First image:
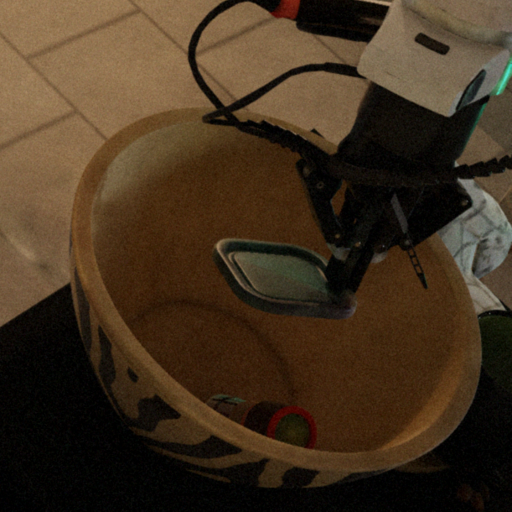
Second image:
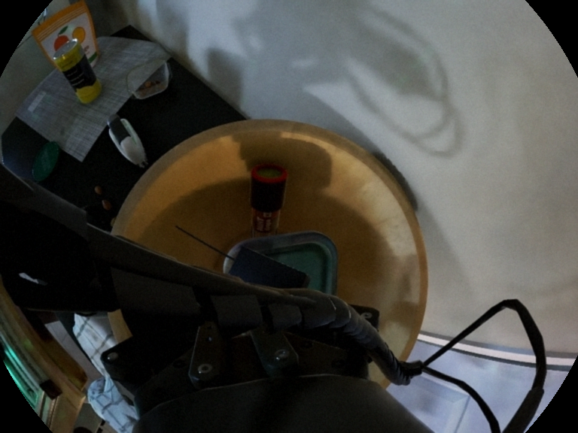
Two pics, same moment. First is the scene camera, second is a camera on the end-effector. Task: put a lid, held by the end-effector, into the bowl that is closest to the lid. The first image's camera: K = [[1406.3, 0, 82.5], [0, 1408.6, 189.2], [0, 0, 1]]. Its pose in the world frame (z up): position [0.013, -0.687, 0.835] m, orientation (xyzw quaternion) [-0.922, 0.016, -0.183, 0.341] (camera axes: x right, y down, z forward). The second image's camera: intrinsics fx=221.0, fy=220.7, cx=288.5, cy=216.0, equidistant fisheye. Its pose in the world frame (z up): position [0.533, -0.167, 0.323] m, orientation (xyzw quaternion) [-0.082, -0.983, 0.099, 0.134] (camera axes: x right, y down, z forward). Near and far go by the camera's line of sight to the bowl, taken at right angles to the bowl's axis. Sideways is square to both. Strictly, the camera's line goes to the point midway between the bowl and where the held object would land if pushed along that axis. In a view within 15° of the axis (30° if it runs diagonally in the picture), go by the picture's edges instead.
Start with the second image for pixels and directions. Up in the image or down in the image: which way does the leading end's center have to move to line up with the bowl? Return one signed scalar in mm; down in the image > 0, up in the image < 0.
0
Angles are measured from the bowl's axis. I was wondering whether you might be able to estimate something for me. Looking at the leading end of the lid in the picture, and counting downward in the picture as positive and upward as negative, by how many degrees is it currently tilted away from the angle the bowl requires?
-22°
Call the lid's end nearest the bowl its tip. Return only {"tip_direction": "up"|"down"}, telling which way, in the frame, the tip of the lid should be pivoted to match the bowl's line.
{"tip_direction": "down"}
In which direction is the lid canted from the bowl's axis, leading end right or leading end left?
left
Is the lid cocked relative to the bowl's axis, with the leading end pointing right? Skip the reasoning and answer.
no
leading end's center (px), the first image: [282, 281]
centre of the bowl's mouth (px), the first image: [247, 321]
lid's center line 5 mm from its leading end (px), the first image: [284, 275]
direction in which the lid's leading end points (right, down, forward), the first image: [-0.24, 0.88, 0.41]
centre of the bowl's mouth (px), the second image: [276, 283]
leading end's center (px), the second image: [284, 287]
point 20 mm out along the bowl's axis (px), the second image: [280, 284]
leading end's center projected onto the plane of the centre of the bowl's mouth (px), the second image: [272, 283]
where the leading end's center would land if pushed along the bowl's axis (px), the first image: [252, 323]
